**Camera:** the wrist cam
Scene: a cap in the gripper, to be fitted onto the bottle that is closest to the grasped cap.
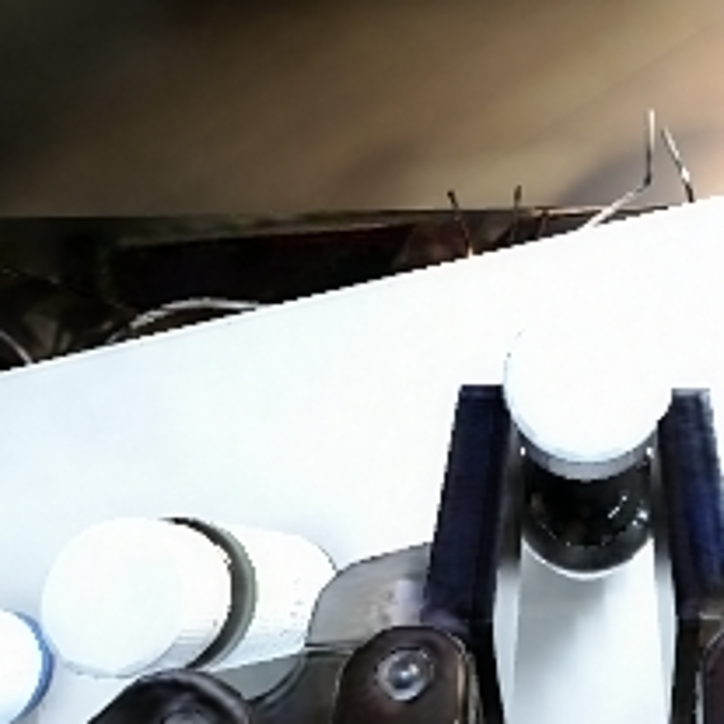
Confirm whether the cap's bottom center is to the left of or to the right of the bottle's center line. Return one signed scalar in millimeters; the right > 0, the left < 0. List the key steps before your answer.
Bottom at (585, 401), bottle at (585, 489)
Gap along the axis ≈ 11.8 mm
Pushed straight on, it lands at (585, 416)
Its miss has a component of 0.1 px to the left
Scale that way ≈ 6.84 px/mm
Offset = 0.1 / 6.84 = 0.0 mm
Answer: 0.0

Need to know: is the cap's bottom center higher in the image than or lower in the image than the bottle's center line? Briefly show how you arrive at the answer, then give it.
Bottom at (585, 401), bottle at (585, 489)
Gap along the axis ≈ 11.8 mm
Pushed straight on, it lands at (585, 416)
Its miss has a component of 72.7 px toward the top of the picture
Scale that way ≈ 6.82 px/mm
Offset = 72.7 / 6.82 = 10.7 mm
Answer: Higher
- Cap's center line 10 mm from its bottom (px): (586, 386)
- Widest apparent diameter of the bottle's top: 113 px
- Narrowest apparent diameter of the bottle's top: 109 px
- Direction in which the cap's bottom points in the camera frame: [-0.01, 0.26, 0.97]
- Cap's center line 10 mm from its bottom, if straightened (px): (585, 386)
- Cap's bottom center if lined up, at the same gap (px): (585, 480)
